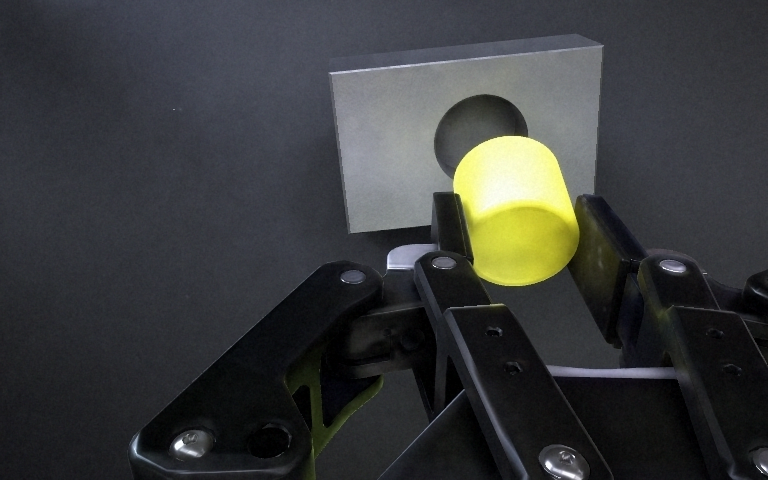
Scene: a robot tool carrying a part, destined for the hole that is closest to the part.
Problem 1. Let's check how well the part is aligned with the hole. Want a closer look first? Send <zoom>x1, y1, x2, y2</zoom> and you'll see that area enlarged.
<zoom>370, 0, 650, 280</zoom>
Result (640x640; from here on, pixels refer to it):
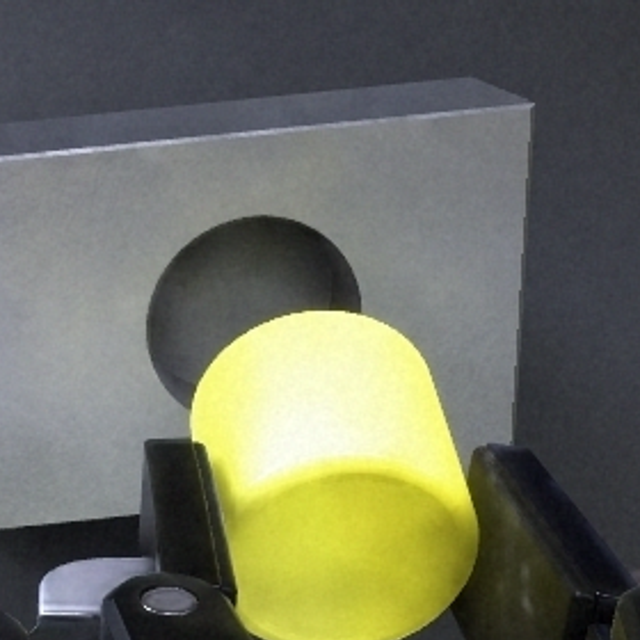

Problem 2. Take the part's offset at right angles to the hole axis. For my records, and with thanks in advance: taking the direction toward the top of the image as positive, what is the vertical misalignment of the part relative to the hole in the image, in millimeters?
-2 mm

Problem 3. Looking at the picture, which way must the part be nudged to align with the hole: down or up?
Up

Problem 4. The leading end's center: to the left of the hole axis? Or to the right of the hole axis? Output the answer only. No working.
Right

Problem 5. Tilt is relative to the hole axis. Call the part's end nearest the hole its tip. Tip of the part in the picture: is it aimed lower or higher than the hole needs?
higher

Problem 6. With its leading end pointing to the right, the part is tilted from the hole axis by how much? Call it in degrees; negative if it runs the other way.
5

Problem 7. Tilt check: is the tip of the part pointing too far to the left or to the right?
right
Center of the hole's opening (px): (254,324)
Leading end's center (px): (311,414)
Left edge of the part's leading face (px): (190,411)
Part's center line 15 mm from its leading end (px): (327,486)
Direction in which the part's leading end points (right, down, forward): [0.02, -0.64, 0.76]
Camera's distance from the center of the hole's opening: 22.0 cm
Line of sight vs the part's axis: 36°
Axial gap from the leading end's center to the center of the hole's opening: 34 mm
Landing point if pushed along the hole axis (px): (257,335)
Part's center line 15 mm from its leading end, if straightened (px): (340,458)
